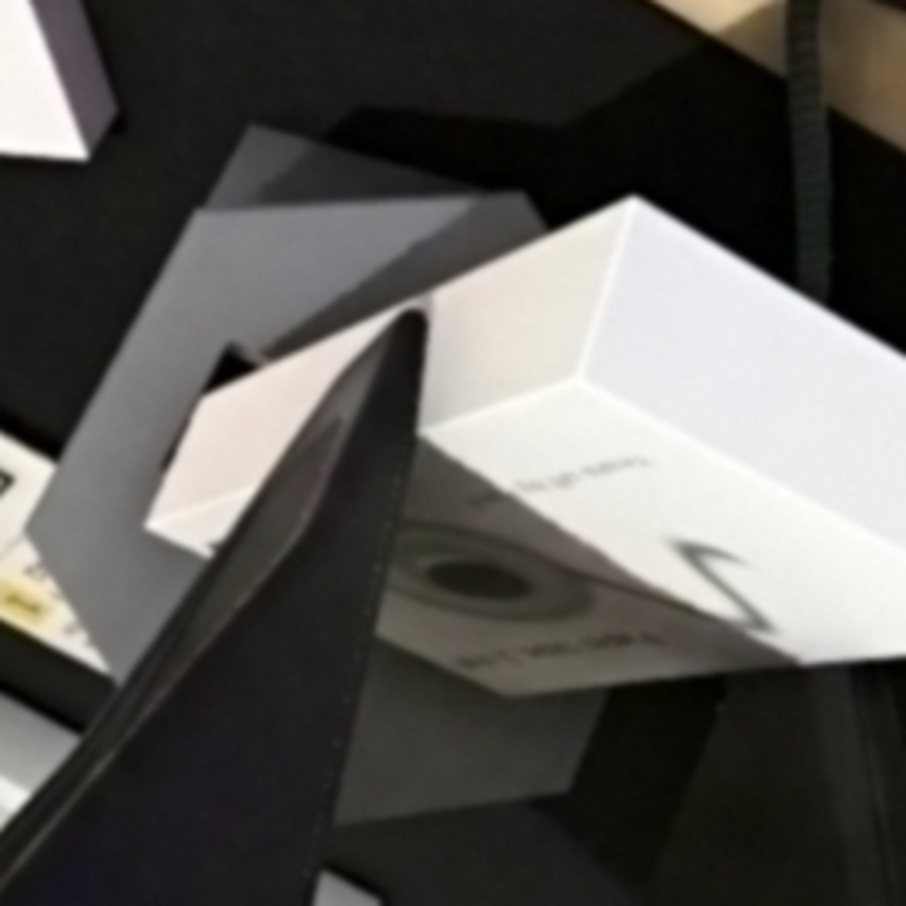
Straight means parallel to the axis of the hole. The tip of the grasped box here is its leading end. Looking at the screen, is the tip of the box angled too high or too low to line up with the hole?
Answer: Too low
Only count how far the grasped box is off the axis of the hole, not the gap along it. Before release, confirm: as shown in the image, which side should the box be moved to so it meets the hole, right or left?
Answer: Right
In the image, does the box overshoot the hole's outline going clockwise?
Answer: No.
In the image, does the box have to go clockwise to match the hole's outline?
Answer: Yes.
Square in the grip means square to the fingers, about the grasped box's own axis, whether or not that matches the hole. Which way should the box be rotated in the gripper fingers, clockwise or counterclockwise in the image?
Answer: Clockwise
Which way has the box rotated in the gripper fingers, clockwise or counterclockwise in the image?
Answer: Counterclockwise
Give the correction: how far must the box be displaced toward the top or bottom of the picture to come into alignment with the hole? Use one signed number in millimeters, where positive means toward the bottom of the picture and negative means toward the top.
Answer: -5.9 mm
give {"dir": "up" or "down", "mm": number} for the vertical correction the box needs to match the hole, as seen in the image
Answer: {"dir": "up", "mm": 5.9}
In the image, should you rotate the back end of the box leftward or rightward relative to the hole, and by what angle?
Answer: Leftward, 19°
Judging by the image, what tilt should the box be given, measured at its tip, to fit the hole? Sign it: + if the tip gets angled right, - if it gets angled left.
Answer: 19°
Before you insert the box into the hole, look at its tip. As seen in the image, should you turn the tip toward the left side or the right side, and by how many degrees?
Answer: The right side, 19 degrees
